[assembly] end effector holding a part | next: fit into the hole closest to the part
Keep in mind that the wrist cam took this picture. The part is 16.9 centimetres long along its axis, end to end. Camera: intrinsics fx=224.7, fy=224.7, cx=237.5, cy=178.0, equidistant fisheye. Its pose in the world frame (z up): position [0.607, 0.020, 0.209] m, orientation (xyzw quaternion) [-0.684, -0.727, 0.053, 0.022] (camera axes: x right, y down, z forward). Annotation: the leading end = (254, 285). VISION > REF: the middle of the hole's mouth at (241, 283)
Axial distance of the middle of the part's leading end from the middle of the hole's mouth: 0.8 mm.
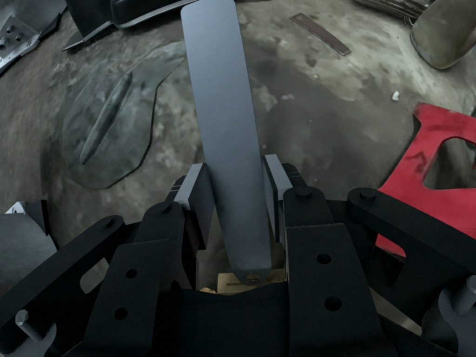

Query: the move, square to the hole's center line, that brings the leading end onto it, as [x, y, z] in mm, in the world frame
[-0.1, -9.2, -2.1]
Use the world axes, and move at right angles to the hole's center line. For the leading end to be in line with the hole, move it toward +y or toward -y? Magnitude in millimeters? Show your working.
Move to the right ≈ -8.9 mm, along [-0.17, 0.99, -0.03]
Move further from the camera ≈ 2.9 mm, along [-0.56, -0.12, -0.82]
y: -8.9 × 0.99 + 2.9 × -0.12 = -9.2 mm
Answer: -y, 9.2 mm
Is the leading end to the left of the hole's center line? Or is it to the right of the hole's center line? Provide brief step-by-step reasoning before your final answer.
Leading end at (254, 285), hole at (241, 283)
Gap along the axis ≈ 0.8 mm
Pushed straight in, it lands at (254, 285)
Its miss has a component of 12.4 px to the right
Scale that way ≈ 1.39 px/mm
Offset = 12.4 / 1.39 = 8.9 mm
Answer: Right
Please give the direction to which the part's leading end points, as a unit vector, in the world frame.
[0.80, 0.17, -0.57]
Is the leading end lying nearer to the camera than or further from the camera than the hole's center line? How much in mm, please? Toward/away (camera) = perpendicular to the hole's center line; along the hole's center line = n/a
Nearer, 2.9 mm
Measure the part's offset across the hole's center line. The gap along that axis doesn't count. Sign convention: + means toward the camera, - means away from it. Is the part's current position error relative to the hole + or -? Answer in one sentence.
The error is +.
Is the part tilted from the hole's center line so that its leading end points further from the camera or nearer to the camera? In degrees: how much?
0°
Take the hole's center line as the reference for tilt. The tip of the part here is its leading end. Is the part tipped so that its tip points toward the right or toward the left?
Its tip points toward the right.
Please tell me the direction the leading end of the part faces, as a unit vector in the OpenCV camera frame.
[0.14, 0.87, 0.48]
